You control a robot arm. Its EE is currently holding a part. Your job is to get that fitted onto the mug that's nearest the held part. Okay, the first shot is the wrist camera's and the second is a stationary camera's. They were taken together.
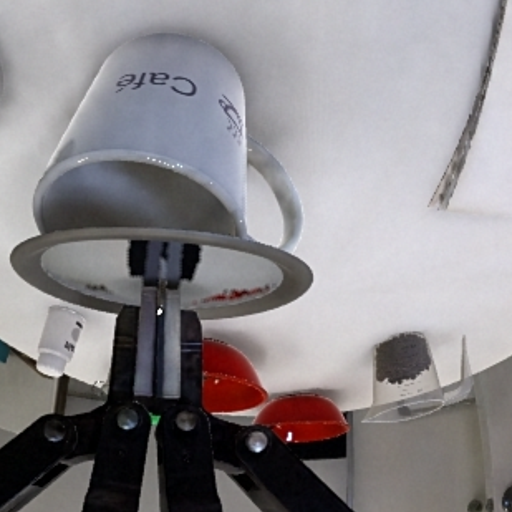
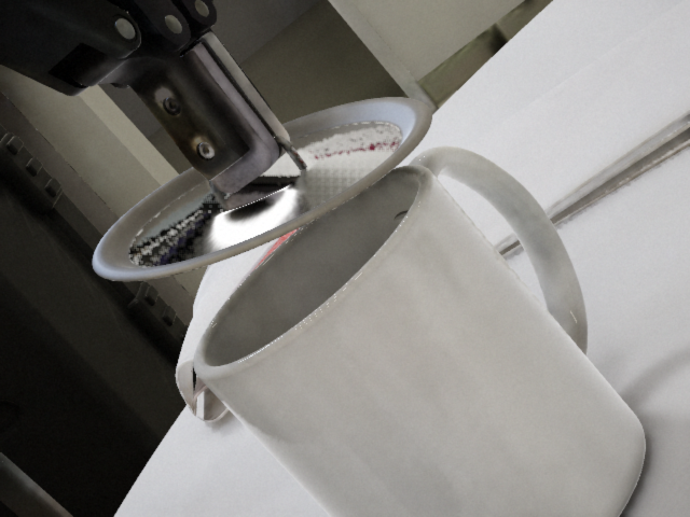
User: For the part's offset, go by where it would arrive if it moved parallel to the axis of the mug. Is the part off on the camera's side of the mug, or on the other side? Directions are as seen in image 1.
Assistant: the camera's side
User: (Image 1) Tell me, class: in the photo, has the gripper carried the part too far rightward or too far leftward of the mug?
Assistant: It has carried it too far rightward.
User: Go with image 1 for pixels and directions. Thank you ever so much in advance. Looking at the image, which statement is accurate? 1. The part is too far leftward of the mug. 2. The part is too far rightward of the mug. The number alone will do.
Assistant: 2
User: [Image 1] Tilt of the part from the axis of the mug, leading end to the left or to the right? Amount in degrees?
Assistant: Left, 7 deg
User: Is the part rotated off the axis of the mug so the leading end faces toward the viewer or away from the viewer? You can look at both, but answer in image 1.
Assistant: Toward
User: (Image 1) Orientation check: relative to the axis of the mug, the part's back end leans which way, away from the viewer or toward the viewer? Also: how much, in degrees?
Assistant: Away, 15 deg
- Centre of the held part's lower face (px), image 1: (160, 280)
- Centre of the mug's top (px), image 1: (134, 237)
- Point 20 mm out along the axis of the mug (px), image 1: (123, 282)
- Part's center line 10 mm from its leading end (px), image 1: (158, 309)
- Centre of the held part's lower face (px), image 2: (264, 193)
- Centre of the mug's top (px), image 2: (307, 264)
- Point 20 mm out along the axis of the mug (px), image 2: (257, 209)
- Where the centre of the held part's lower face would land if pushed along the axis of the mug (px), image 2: (311, 245)
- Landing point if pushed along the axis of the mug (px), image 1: (168, 236)
